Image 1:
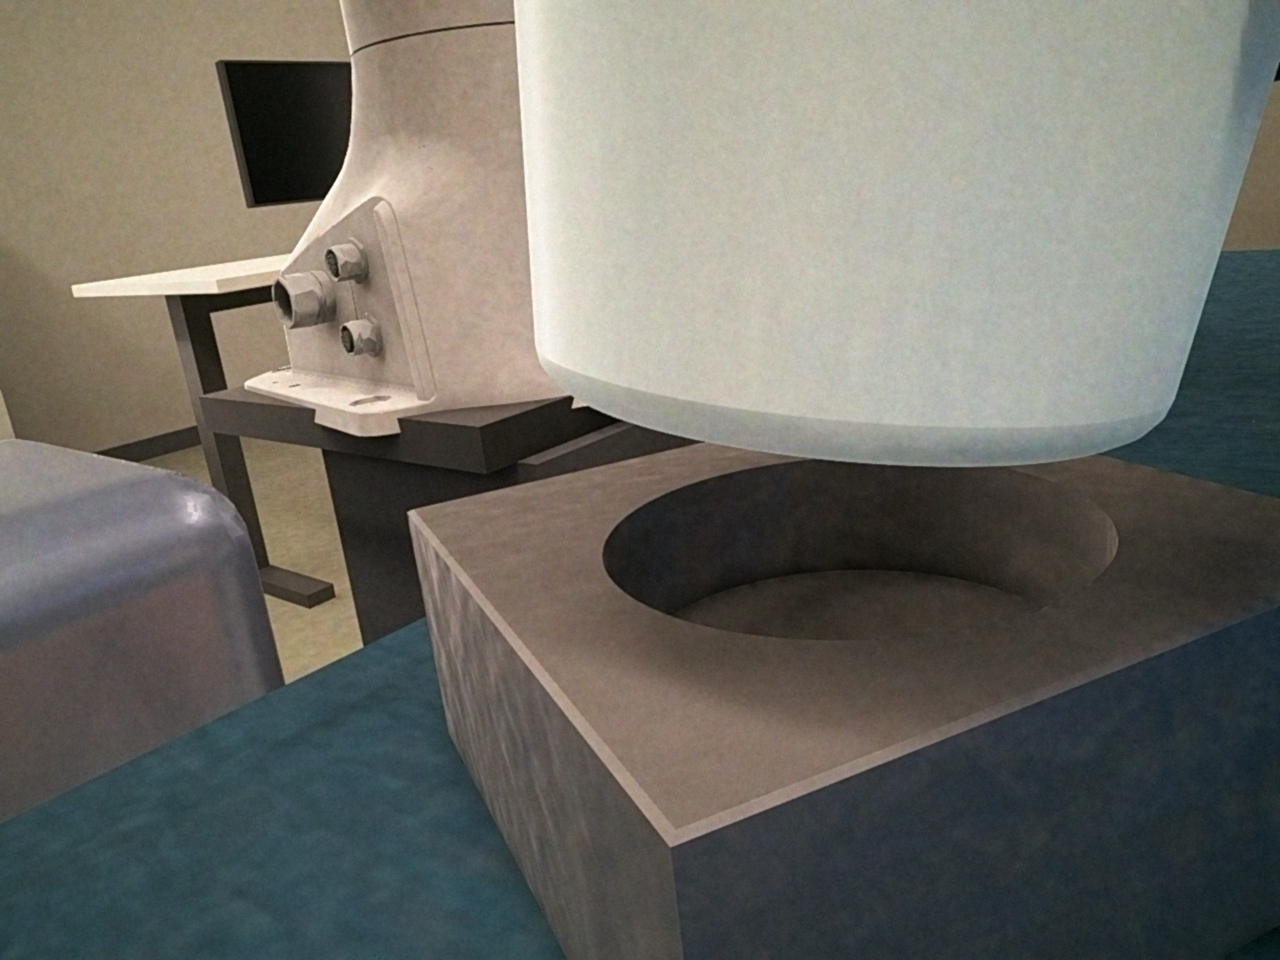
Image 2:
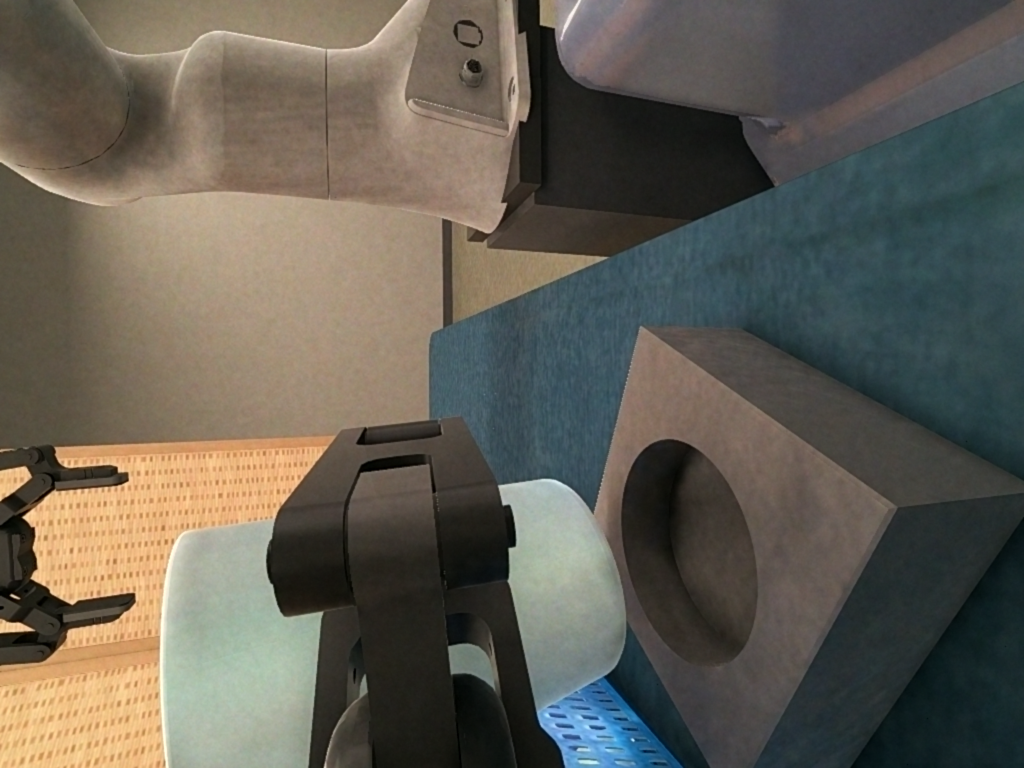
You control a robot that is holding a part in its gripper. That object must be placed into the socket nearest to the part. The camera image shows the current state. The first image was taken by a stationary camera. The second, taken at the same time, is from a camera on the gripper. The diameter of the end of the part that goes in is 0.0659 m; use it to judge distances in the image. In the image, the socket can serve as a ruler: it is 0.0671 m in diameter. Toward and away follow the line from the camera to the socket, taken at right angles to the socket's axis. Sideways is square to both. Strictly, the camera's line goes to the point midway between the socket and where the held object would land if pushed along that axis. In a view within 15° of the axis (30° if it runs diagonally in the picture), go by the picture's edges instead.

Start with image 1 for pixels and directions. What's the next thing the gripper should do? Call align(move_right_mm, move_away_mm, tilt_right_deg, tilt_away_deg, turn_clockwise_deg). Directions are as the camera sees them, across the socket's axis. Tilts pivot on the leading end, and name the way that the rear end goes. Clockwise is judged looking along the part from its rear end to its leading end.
align(0.5, 24.6, -9, -1, 0)
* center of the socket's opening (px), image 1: [845, 527]
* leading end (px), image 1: [833, 390]
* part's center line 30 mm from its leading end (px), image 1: [867, 88]
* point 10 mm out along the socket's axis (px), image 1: [842, 457]
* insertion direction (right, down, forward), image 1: [0.11, 0.95, 0.29]
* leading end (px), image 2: [574, 570]
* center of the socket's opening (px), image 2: [676, 547]
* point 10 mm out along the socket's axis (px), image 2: [648, 550]
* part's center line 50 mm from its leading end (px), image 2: [430, 616]
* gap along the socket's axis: 24.9 mm
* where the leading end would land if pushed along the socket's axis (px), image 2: [638, 561]
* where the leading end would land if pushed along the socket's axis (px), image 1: [845, 604]
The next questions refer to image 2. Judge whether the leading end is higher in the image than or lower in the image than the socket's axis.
lower
